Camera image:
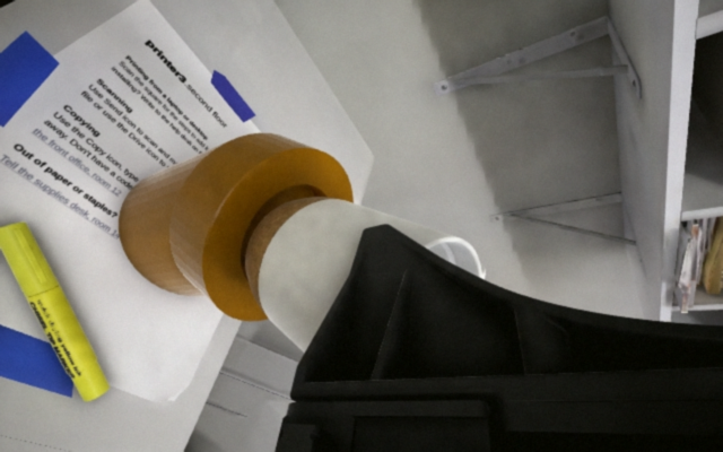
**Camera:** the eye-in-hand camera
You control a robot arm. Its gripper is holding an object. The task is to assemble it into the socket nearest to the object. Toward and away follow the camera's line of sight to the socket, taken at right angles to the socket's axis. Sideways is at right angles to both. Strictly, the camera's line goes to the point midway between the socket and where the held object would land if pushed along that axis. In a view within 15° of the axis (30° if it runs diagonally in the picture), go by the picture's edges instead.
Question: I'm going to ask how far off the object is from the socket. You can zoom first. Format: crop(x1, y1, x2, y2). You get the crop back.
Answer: crop(160, 130, 440, 410)
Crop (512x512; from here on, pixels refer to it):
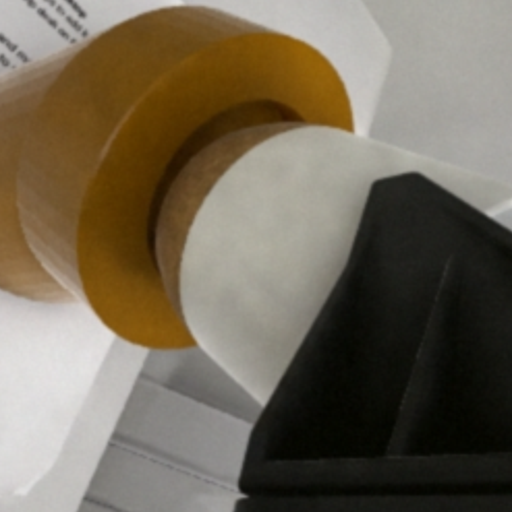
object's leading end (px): (250, 222)
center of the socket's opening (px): (241, 199)
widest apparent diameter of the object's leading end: 203 px
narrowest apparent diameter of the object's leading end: 159 px
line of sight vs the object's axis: 38°
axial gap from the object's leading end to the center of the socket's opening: 1.91 cm
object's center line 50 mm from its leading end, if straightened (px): (349, 285)
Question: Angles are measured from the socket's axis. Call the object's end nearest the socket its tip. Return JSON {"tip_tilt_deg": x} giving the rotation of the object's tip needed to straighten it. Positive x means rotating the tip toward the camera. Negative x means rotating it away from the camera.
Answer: {"tip_tilt_deg": 12}
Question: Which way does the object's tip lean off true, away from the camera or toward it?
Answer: Away
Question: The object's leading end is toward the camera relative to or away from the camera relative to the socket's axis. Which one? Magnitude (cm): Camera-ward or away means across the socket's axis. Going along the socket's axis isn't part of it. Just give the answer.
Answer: toward, 1.05 cm
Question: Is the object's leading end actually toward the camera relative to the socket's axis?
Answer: yes
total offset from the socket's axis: 1.19 cm
